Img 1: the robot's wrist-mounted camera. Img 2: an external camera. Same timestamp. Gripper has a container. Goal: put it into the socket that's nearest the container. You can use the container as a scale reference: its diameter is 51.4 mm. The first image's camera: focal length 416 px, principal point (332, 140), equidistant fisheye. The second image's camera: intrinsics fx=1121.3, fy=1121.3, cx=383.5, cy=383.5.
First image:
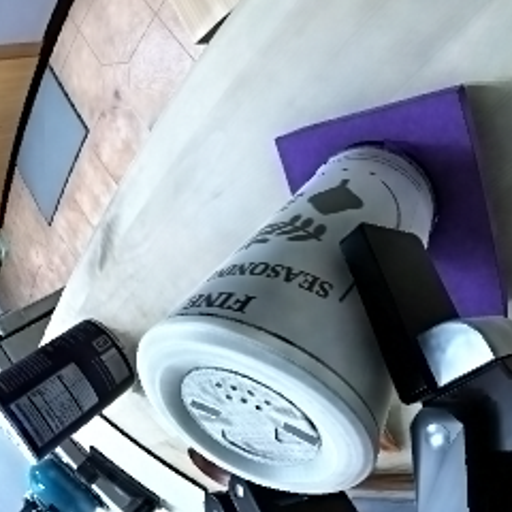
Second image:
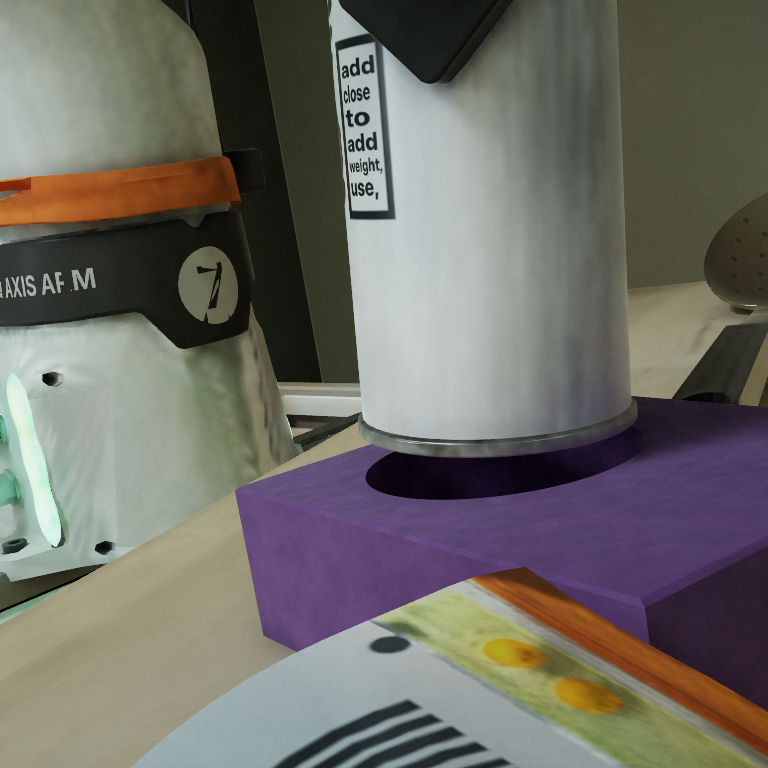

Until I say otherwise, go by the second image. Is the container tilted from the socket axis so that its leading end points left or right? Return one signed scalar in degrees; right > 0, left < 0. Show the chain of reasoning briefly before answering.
Leading end at (496, 420)
50 mm back along its center line: (479, 146)
If it were straight, that would be at (455, 150)
The difference has a component of 24.5 px right
At about 5.66 px/mm, that's 24.5 / 5.66 = 4.3 mm
Its tail end leans asin(4.3 / 50) = 5° that way, so its leading end points left
Final answer: -5
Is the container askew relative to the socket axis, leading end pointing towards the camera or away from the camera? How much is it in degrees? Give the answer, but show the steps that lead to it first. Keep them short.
If it were straight, the container would be seen about 77° from end-on
It's seen about 76° from end-on
Its tail end leans 77 - 76 = 1° towards the camera, so its leading end points away from the camera
Final answer: Away, 1 degree
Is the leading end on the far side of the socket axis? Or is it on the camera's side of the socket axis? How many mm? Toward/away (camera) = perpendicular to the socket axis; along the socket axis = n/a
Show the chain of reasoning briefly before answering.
The second image: leading end at (496, 420), socket at (503, 454)
The first image: leading end at (371, 206), socket at (375, 202)
Let g be the gap along the axis, d the offset away from the second image's camera, and s the offset to the right in the second image
s ≈ -0.4 mm
In the second image it looks 6.4 mm out along the axis: 0.97 g + 0.25 d = 6.4
In the first image it looks 2.2 mm out along the axis: 0.43 g - 0.88 d - 0.21 s = 2.2
Solving: g = 6.4 mm, d = 0.7 mm
Final answer: Far side, 0.7 mm
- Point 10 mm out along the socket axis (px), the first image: (369, 211)
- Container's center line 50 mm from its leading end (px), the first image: (335, 271)
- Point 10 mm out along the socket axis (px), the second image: (495, 402)
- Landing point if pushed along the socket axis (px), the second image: (501, 453)
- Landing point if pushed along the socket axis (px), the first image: (375, 200)
